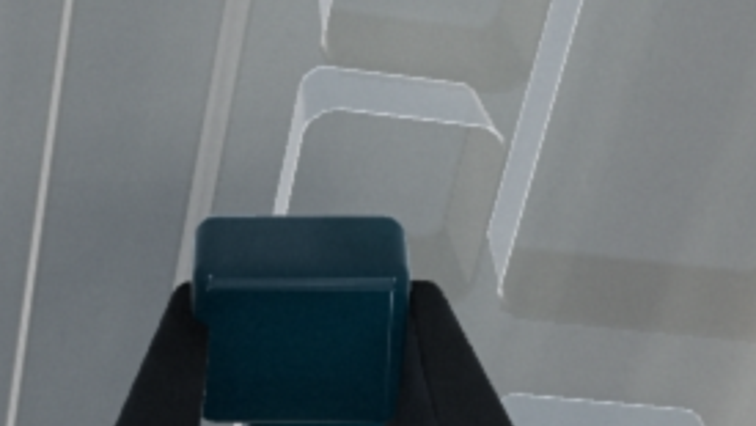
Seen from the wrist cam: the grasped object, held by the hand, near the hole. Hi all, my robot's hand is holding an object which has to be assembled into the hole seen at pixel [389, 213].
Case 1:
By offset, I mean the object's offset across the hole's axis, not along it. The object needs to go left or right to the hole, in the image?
Right
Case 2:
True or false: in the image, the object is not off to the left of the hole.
False
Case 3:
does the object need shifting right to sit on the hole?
yes
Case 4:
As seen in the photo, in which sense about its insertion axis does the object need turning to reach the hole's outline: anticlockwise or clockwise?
clockwise
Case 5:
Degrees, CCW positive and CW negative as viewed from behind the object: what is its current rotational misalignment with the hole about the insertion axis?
10.1°
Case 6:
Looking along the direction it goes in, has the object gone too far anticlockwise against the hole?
Yes
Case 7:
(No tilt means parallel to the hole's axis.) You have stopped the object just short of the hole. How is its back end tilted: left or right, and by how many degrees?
Left, 5.5°
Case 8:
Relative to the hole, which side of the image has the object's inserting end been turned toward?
Right
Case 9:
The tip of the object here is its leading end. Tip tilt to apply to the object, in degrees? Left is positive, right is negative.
+5.5°
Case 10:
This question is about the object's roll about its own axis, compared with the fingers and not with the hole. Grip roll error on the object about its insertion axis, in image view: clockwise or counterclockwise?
counterclockwise
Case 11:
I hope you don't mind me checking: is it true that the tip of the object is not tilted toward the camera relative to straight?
No
